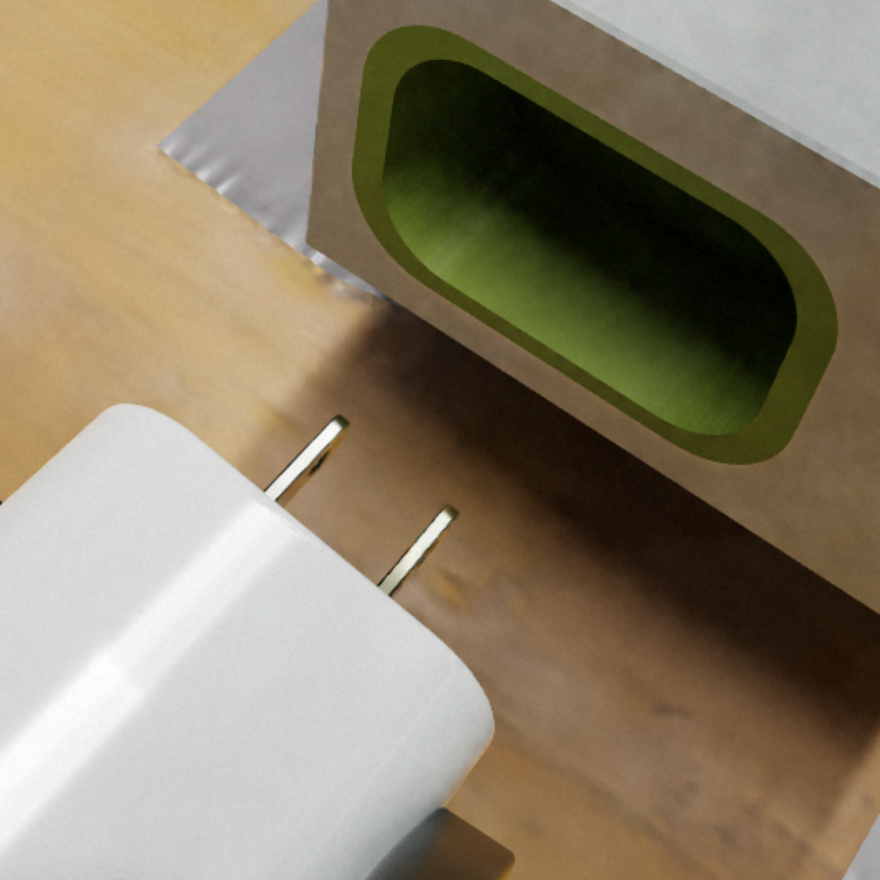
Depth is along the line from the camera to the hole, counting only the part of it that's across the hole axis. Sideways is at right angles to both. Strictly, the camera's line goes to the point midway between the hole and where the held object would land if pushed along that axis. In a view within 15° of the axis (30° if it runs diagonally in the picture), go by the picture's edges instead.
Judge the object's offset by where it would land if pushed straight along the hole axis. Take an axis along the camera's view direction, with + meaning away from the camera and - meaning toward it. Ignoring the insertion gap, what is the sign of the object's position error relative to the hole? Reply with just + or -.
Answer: +

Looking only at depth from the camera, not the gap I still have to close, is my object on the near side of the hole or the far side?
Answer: It's on the far side.

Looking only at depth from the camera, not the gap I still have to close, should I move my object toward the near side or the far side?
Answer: Toward the near side.

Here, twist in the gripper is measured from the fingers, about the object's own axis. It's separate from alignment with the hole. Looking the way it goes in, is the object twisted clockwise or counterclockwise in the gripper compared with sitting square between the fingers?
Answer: It's twisted clockwise in the gripper.

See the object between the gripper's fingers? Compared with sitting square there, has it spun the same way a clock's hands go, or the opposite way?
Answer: It has spun the same way as a clock's hands, by 10°.

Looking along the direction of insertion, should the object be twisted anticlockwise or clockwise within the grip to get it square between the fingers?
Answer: anticlockwise

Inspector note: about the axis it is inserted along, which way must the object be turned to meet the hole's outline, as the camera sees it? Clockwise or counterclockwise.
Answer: counterclockwise

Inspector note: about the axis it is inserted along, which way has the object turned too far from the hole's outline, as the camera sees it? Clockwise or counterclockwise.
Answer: clockwise

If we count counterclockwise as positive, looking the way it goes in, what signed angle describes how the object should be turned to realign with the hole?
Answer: 11°
